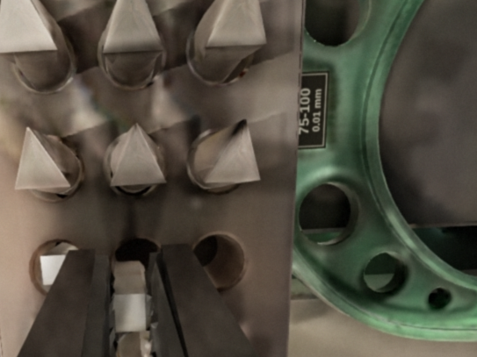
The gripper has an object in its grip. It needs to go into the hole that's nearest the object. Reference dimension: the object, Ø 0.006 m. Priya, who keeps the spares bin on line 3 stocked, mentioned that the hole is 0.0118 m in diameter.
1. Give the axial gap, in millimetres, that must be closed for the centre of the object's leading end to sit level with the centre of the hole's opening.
Unclear when looking along the axis: roughly 0 to 7 mm. A side view would help.
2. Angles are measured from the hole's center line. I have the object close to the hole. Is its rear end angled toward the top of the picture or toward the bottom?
Bottom
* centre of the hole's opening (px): (139, 266)
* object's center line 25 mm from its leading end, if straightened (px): (132, 302)
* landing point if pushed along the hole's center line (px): (130, 274)
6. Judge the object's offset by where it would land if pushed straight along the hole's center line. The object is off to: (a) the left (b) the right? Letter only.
a
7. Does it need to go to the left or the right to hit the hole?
right
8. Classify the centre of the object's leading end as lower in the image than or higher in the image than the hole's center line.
lower
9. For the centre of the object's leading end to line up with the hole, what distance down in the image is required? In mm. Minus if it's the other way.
-2
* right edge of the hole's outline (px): (167, 266)
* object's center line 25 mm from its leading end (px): (132, 309)
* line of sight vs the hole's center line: 9 degrees
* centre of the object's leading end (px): (130, 274)
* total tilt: 3 degrees
